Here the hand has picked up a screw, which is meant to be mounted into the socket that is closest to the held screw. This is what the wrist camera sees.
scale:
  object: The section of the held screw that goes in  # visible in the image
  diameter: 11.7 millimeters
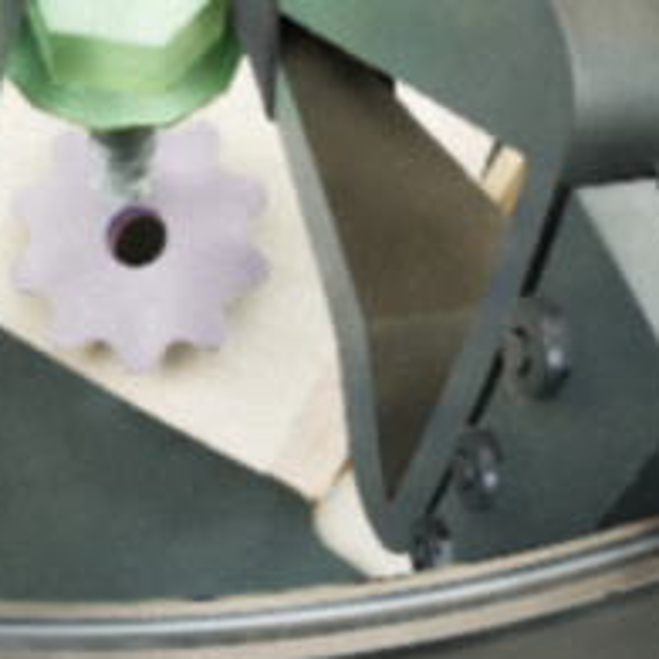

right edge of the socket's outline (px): x=167, y=235
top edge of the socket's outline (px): x=135, y=206
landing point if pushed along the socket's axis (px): x=125, y=192
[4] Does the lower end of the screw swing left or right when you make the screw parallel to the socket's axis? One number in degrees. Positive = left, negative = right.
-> -8.2
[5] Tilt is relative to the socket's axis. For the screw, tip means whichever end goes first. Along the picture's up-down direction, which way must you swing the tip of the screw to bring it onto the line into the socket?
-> Upward
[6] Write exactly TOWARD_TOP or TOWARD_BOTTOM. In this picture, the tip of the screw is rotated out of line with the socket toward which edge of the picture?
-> TOWARD_BOTTOM
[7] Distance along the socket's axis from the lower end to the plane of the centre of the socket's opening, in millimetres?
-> Can't tell exactly from nearly end-on: probably 0 to 14 mm. A side view would help.
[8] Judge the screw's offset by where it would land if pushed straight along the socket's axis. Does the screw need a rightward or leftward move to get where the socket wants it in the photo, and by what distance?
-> Rightward, 2 mm
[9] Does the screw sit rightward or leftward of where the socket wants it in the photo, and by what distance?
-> Leftward, 2 mm
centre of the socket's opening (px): x=136, y=236
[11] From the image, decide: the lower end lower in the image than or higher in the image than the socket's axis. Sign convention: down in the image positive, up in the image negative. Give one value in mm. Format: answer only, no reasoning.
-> -9
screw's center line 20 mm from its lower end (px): x=119, y=124
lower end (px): x=119, y=182
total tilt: 17.3°
